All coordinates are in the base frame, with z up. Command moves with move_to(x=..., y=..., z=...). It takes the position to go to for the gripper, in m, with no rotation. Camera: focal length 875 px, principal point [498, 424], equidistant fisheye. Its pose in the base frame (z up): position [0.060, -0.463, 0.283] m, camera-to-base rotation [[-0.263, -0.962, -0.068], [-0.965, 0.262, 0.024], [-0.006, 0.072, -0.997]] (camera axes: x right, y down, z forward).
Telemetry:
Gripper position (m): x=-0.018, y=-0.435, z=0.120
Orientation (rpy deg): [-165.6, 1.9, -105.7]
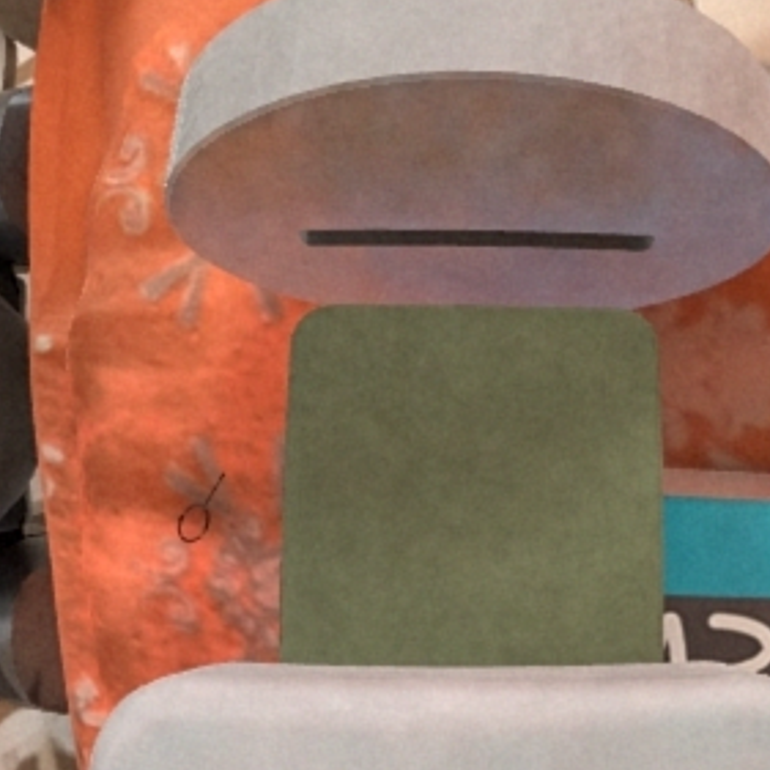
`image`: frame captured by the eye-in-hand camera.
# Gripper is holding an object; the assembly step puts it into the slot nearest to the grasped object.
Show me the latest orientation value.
[-165.6, 1.9, -105.7]
